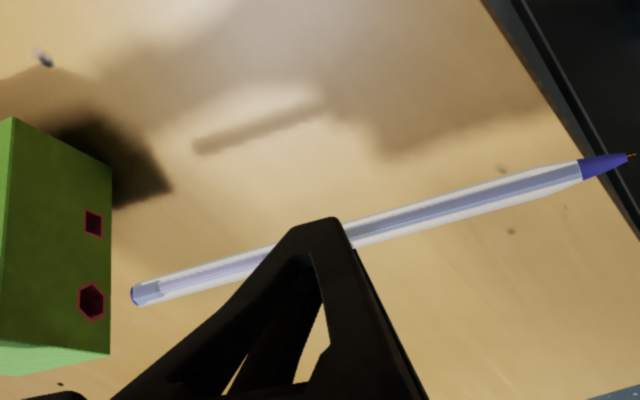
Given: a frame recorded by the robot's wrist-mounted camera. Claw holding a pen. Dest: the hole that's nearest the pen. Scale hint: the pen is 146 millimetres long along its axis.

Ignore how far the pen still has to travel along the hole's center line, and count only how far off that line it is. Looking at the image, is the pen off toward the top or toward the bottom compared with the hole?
It's off toward the bottom of the image.
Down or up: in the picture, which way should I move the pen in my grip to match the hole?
up
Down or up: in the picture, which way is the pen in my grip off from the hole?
down
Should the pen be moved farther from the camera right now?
Yes
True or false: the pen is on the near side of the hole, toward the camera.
True
